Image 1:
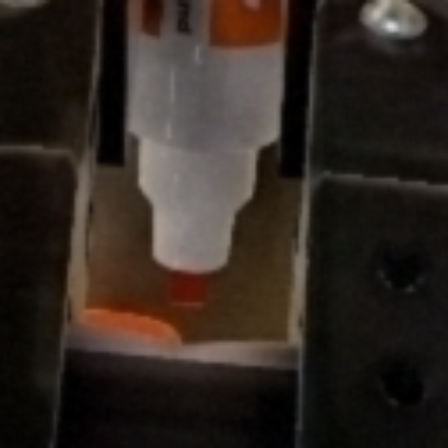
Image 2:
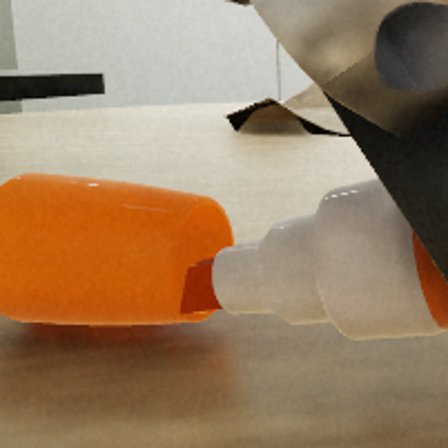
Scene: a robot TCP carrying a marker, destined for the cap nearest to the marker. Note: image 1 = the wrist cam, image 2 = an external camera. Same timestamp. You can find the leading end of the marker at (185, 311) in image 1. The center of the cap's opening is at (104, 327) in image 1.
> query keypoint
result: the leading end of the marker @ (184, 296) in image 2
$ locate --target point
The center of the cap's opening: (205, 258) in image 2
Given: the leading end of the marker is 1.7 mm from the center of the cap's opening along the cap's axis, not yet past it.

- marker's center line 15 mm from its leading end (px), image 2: (310, 278)
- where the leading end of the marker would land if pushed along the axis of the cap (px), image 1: (184, 329)

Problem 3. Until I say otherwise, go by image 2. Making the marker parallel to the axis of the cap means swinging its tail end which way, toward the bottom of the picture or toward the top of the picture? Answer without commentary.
down
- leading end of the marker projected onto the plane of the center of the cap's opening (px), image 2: (169, 295)

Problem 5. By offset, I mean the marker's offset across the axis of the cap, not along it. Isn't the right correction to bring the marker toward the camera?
No

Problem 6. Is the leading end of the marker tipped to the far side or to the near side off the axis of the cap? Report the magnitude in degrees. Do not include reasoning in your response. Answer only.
far side, 4 deg

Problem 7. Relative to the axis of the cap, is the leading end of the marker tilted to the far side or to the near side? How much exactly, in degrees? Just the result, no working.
far side, 4 deg
